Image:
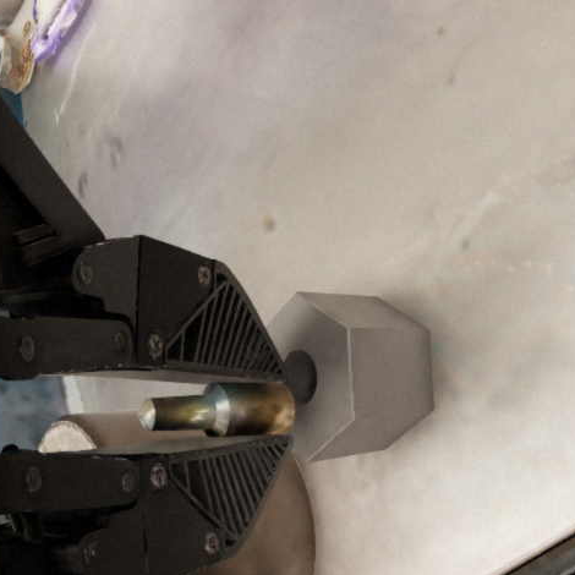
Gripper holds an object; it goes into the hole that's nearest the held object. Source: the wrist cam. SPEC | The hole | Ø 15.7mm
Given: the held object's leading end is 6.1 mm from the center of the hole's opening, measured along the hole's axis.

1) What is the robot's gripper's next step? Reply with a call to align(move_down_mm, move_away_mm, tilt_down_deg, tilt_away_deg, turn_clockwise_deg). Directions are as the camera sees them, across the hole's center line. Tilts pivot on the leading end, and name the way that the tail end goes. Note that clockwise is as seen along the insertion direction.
align(-8.2, -2.7, 2, -2, 0)
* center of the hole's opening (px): (298, 377)
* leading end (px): (278, 408)
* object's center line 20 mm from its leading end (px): (219, 411)
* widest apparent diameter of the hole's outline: 56 px
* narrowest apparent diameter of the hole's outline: 36 px
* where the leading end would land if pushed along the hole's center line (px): (294, 407)
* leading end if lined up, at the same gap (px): (282, 378)
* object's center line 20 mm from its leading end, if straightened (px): (220, 414)
